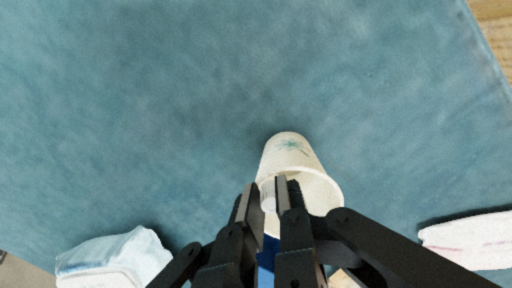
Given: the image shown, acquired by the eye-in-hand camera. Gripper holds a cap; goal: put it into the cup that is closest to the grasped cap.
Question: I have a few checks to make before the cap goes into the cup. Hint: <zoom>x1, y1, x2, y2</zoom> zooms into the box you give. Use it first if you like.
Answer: <zoom>130, 28, 390, 288</zoom>
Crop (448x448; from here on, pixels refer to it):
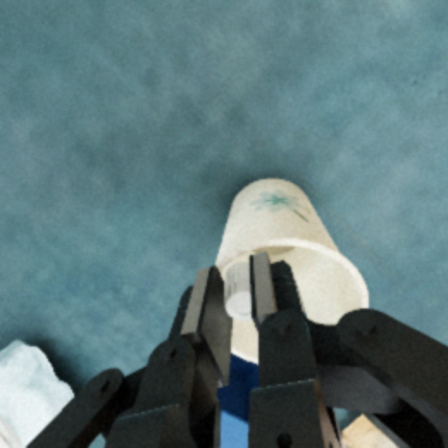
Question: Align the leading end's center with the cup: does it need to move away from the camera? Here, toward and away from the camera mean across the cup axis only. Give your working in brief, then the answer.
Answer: Leading end at x=243, y=276, cup at x=282, y=310
Gap along the axis ≈ 3.0 mm
Pushed straight in, it lands at x=243, y=271
Its miss has a component of 40.0 px toward the camera
Scale that way ≈ 1.83 px/mm
Offset = 40.0 / 1.83 = 21.9 mm
Final answer: yes
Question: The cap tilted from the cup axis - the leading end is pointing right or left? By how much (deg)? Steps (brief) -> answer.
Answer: Leading end at x=243, y=276
10 mm back along its center line: x=243, y=292
If it were straight, that would be at x=243, y=292
The difference has a component of 0.8 px right
At about 2.6 px/mm, that's 0.8 / 2.6 = 0.3 mm
Its rear end leans asin(0.3 / 10) = 2° that way, so its leading end points left
Final answer: left, 2 deg
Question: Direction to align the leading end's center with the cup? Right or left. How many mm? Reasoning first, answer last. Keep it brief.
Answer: Leading end at x=243, y=276, cup at x=282, y=310
Gap along the axis ≈ 3.0 mm
Pushed straight in, it lands at x=243, y=271
Its miss has a component of 35.8 px left
Scale that way ≈ 2.33 px/mm
Offset = 35.8 / 2.33 = 15.4 mm
Final answer: right, 15.4 mm
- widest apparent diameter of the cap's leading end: 37 px
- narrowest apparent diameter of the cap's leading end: 30 px
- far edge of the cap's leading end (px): x=244, y=291
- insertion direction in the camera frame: [0.07, -0.42, 0.91]
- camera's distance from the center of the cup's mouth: 15.4 cm
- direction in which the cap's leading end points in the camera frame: [0.04, -0.41, 0.91]
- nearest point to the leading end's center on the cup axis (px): x=282, y=315
